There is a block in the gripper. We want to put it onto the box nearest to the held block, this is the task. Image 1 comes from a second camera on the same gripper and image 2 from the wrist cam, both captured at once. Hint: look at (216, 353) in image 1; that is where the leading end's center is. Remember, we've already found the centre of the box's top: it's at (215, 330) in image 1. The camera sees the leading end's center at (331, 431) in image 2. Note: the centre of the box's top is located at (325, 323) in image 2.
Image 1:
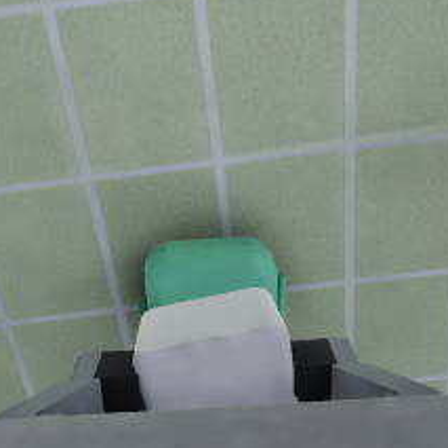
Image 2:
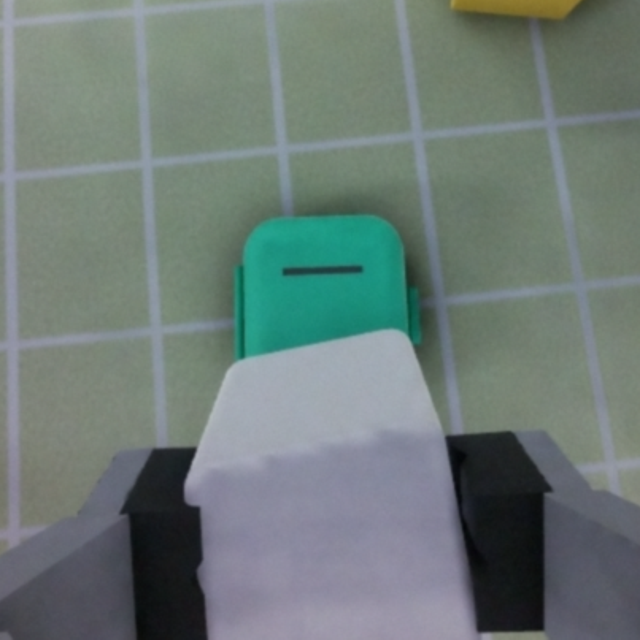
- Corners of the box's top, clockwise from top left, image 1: (151, 270), (272, 262), (272, 383), (165, 391)
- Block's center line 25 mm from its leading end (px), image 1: (217, 402)
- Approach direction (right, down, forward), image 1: [-0.06, -0.59, 0.80]
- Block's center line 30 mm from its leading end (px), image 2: (340, 547)
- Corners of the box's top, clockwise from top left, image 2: (248, 229), (393, 223), (405, 422), (252, 429)
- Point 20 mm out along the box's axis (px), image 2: (324, 331)
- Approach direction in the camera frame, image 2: [0.00, 0.17, 0.99]
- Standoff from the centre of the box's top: 32 mm
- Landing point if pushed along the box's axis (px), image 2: (330, 393)
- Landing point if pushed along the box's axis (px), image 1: (210, 287)
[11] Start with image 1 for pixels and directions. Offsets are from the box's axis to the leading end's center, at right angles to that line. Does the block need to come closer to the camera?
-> No.
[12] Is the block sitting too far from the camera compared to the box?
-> No
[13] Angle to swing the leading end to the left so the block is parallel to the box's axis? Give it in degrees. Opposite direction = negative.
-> +1
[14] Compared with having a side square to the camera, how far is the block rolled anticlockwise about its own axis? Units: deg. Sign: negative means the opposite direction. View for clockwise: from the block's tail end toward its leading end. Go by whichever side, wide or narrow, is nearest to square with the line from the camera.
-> +10
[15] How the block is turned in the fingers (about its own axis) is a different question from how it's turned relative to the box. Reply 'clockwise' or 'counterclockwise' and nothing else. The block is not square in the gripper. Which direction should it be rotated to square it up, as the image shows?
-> clockwise
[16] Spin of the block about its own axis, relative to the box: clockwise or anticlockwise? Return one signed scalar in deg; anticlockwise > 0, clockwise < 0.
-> +9
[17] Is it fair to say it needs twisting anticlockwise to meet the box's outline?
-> No
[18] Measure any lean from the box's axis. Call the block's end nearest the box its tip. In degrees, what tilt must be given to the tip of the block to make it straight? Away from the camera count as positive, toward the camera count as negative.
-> -11°
